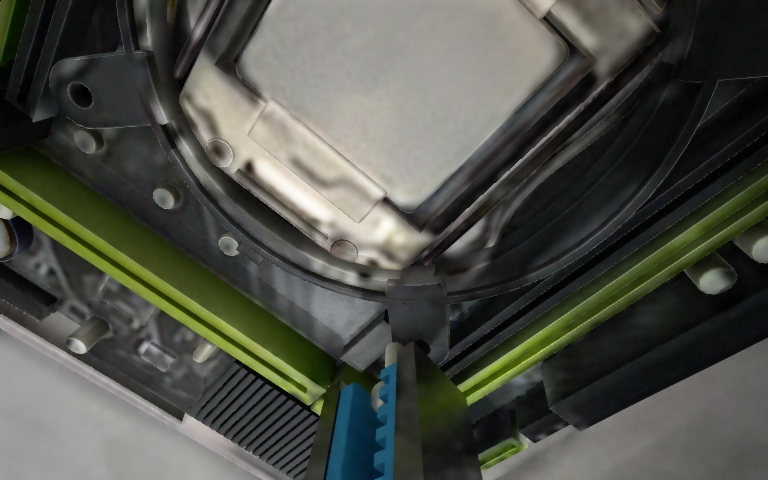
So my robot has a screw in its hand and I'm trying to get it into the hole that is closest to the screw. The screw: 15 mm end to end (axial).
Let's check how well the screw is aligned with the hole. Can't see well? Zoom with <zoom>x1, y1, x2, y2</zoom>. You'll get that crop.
<zoom>340, 310, 460, 430</zoom>
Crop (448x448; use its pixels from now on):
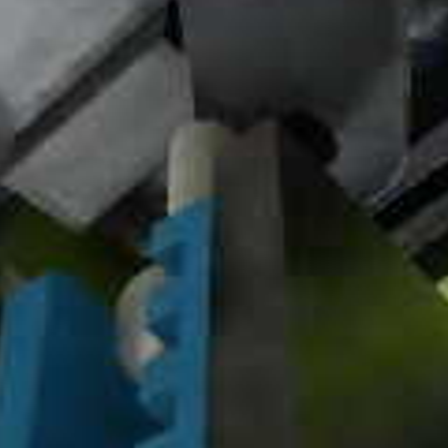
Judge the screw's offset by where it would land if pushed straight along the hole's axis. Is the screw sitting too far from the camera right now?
Yes
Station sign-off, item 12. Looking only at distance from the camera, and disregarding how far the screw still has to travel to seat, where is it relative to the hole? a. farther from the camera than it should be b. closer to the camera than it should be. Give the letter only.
a
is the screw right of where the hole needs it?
no
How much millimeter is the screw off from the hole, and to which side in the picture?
5.2 mm to the left
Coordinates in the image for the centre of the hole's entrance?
(300, 143)
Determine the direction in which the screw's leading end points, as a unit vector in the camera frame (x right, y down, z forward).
[0.04, -0.49, 0.87]
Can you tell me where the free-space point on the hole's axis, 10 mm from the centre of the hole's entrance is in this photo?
(283, 280)
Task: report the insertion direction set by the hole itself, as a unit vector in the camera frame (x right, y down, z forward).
[0.16, -0.48, 0.86]
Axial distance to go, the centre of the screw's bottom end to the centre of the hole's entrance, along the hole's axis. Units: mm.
0.5 mm
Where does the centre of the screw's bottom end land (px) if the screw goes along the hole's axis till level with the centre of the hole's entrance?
(207, 135)
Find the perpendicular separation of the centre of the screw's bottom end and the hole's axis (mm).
5.3
